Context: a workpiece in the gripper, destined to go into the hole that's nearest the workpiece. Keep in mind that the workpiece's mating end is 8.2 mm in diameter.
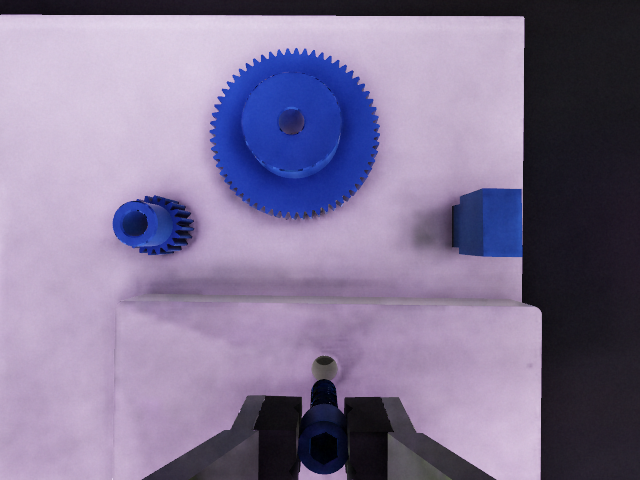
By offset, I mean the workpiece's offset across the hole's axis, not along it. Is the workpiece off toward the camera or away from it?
away
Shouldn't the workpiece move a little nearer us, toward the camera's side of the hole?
Yes
